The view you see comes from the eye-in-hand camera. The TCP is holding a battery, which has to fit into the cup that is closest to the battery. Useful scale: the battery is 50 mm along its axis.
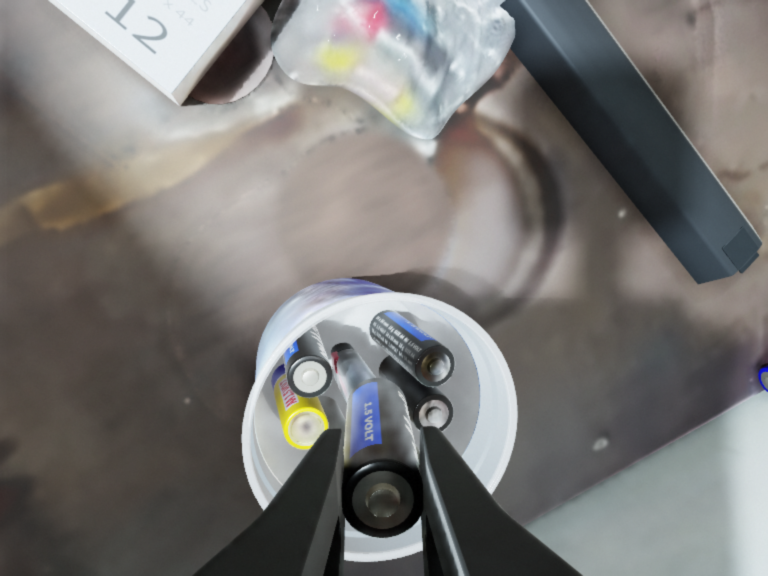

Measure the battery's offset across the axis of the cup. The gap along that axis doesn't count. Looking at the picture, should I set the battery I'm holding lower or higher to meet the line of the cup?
lower

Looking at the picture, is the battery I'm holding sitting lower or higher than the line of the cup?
higher

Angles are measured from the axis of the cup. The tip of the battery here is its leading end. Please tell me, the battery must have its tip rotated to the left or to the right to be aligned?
To the left.

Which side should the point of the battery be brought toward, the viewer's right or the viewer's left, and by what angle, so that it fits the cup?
The viewer's left, 12.0°

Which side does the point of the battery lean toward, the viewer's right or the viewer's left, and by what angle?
The viewer's right, 12.0°

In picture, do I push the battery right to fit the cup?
Yes

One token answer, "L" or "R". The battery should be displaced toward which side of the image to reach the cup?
R

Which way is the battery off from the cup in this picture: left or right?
left

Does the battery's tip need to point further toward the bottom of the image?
No
